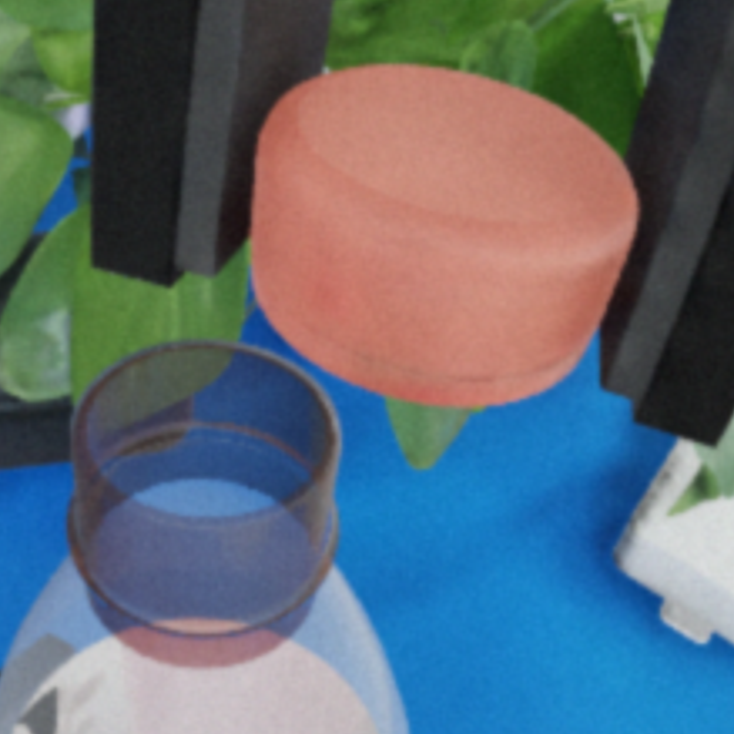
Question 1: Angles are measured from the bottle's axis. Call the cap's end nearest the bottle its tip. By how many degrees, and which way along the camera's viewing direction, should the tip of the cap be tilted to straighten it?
2° toward the camera
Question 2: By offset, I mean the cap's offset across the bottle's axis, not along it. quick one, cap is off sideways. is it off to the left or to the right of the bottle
to the right
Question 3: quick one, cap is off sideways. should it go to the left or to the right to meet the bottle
to the left
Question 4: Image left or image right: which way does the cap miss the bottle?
Image right
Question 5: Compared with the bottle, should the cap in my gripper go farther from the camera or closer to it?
It should go closer to the camera.
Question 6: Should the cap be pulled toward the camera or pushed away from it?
pulled
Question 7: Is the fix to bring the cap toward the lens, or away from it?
Toward the lens, 4.9 mm.
